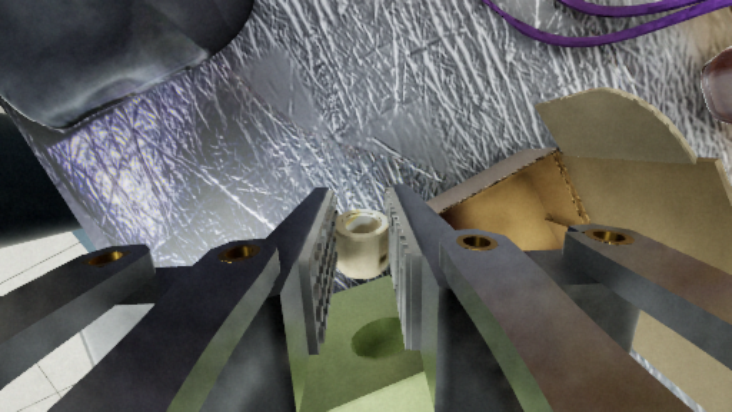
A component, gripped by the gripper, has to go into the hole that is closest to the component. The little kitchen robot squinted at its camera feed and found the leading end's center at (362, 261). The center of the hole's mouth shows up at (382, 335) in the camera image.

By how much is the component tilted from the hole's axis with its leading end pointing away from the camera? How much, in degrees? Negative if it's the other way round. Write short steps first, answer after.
If it were straight, the component would be seen about 72° from end-on
It's seen about 50° from end-on
Its back end leans 72 - 50 = 22° nearer to the camera, so its leading end points further from the camera
=> 22

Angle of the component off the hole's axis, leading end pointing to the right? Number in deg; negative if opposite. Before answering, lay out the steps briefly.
Leading end at (362, 261)
10 mm back along its center line: (362, 238)
If it were straight, that would be at (355, 235)
The difference has a component of 5.4 px to the right
At about 2.92 px/mm, that's 5.4 / 2.92 = 1.8 mm
Its back end leans asin(1.8 / 10) = 10° that way, so its leading end points to the left
=> -10

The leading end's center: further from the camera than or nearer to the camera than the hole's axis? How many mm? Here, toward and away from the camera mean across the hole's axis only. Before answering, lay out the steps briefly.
Leading end at (362, 261), hole at (382, 335)
Gap along the axis ≈ 26.3 mm
Pushed straight in, it lands at (381, 328)
Its miss has a component of 7.6 px further from the camera
Scale that way ≈ 1.56 px/mm
Offset = 7.6 / 1.56 = 4.9 mm
=> further, 4.9 mm

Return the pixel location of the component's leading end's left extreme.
(335, 265)

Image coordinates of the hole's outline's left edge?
(350, 345)

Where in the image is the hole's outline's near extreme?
(388, 356)

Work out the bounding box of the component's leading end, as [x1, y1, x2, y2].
[335, 245, 389, 280]

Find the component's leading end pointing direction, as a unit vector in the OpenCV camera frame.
[0.02, 0.87, 0.49]
